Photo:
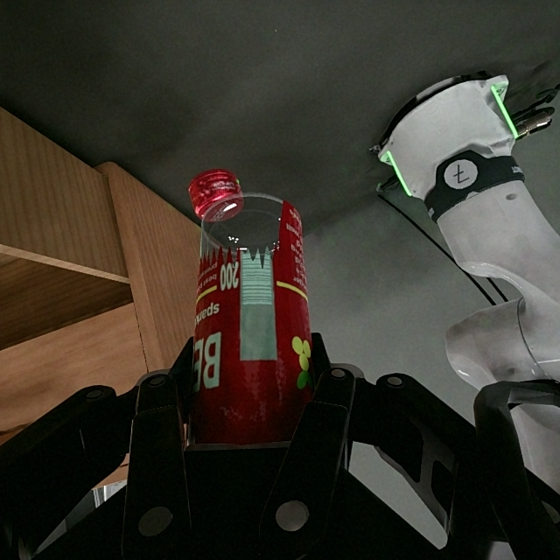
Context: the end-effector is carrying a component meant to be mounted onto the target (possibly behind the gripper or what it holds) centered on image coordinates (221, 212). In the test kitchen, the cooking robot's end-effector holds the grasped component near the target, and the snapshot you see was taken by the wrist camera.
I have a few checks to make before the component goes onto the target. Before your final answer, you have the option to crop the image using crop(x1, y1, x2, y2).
crop(120, 90, 390, 360)
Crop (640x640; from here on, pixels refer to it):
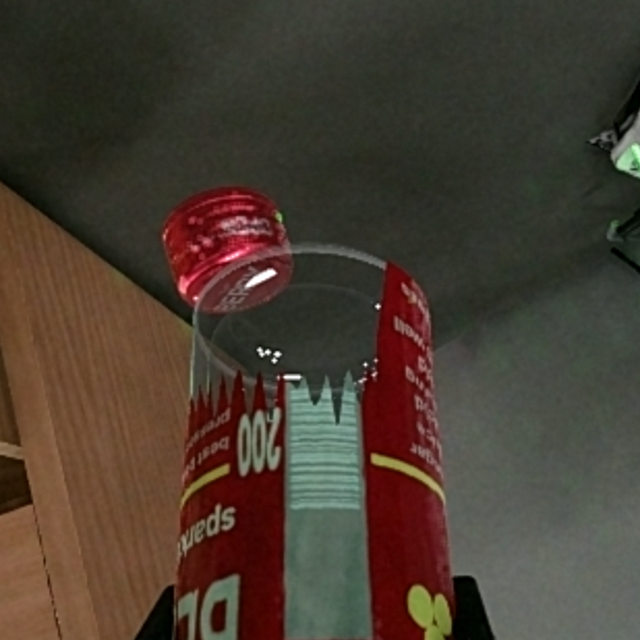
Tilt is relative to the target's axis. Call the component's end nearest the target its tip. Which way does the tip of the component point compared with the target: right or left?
Right
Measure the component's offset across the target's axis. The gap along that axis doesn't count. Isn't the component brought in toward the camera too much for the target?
No
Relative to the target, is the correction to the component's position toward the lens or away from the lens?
Toward the lens
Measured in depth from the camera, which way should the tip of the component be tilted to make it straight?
Toward the camera
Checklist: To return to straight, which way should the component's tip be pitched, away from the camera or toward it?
The tip should be pitched 17° toward the camera.
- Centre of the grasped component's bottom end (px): [312, 315]
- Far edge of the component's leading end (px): [320, 376]
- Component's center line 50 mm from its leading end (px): [314, 509]
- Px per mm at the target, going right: 4.3
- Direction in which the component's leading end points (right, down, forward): [-0.05, -0.87, 0.49]
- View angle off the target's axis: 64°
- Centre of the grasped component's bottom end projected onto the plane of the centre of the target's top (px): [300, 277]
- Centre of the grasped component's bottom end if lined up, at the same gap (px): [252, 329]
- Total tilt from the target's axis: 22°
